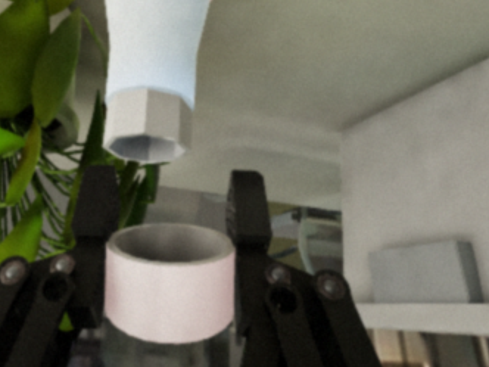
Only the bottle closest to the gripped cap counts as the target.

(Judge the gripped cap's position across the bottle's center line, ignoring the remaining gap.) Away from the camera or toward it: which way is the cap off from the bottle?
toward

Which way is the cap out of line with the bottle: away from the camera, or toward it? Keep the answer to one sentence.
It is out of line toward the camera.

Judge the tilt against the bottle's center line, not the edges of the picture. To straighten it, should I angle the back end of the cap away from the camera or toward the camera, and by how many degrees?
Toward the camera, 26 degrees

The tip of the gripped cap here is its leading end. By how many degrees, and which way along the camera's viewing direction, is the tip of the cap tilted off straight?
26° toward the camera

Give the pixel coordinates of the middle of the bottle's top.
[146, 149]

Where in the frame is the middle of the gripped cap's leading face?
[170, 241]

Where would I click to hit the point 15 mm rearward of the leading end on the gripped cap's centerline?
[169, 305]

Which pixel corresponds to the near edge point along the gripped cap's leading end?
[173, 266]

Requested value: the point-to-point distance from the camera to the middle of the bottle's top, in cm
12.2 cm

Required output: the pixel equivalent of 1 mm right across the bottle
3.6

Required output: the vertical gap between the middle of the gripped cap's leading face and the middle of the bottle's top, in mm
26 mm

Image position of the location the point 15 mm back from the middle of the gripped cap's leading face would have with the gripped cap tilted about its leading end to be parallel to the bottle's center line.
[167, 312]

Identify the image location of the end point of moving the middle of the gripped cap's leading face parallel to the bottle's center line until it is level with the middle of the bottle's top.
[174, 139]
